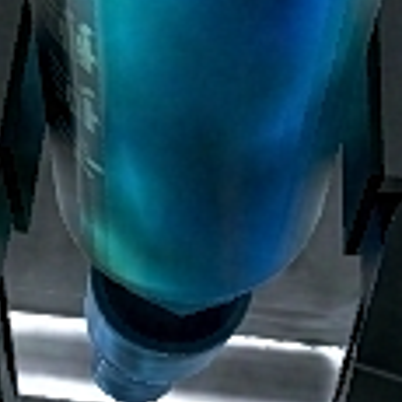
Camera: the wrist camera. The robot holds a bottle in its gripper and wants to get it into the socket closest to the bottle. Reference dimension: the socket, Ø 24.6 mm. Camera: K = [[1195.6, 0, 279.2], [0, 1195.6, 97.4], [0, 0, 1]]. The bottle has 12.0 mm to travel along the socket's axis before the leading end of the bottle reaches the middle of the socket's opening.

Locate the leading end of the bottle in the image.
(186, 249)
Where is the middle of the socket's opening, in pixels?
(173, 276)
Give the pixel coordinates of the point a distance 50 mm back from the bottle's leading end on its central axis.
(198, 91)
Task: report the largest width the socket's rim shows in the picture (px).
141 px
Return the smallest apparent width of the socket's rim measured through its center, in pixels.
129 px
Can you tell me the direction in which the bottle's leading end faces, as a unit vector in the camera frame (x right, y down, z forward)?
[-0.09, 0.52, 0.85]
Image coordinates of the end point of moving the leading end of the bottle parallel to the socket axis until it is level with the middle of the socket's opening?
(174, 277)
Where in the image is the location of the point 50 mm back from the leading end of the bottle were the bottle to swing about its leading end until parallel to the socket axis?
(254, 95)
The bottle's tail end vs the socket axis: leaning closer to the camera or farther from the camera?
closer
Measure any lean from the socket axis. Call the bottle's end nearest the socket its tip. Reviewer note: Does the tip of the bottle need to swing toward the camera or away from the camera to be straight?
The tip needs to swing 3° toward the camera.
